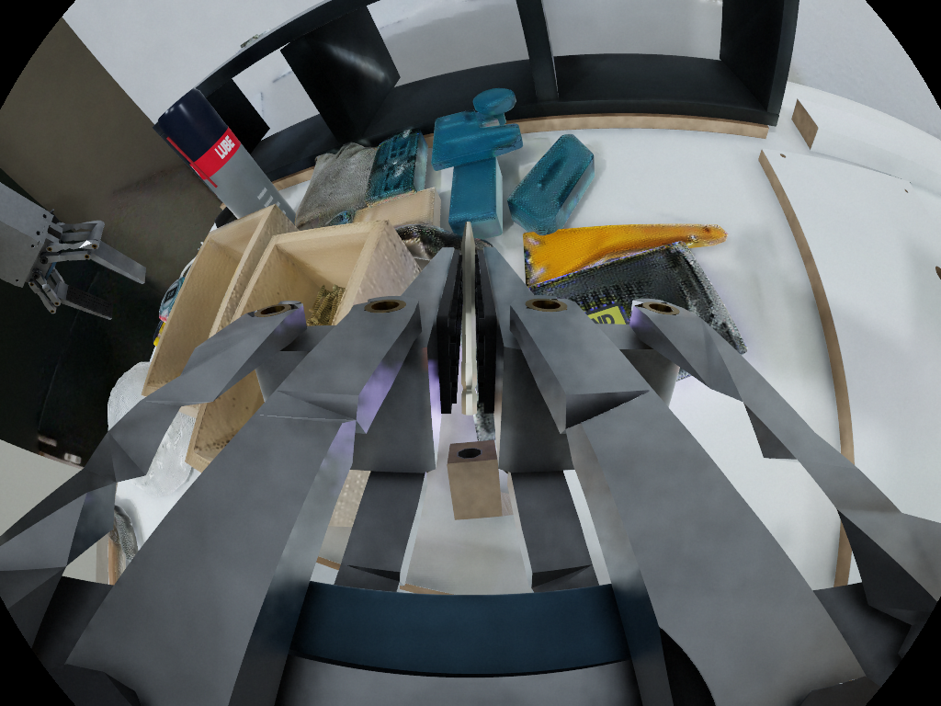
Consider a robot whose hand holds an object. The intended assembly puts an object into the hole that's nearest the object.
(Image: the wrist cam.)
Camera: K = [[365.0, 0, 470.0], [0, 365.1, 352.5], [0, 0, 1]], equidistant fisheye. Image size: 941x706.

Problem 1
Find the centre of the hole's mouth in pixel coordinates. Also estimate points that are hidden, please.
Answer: (469, 453)

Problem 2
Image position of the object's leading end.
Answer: (469, 412)

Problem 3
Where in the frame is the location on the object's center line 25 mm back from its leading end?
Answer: (468, 349)

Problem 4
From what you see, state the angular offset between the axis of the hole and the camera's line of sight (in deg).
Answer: 66°

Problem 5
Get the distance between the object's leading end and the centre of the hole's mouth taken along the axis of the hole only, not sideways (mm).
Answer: 18 mm

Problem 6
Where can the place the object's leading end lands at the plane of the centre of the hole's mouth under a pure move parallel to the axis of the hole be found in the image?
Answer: (473, 454)

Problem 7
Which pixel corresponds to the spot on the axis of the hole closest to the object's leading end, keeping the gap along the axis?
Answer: (464, 411)

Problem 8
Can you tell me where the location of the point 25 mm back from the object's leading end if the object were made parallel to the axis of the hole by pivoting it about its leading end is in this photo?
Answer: (462, 349)

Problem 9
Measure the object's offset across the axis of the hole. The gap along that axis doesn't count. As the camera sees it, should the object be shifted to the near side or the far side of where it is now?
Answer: the far side

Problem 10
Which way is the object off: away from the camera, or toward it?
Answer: toward

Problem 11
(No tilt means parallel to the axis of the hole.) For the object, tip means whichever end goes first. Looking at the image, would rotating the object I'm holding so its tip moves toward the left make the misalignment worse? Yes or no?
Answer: Yes

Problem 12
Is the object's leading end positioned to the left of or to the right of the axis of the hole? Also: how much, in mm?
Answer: right, 2 mm

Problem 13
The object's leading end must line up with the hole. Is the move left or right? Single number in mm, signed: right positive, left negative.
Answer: -2

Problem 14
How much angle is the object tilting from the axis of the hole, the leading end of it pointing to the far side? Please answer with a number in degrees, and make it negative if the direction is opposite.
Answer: 1
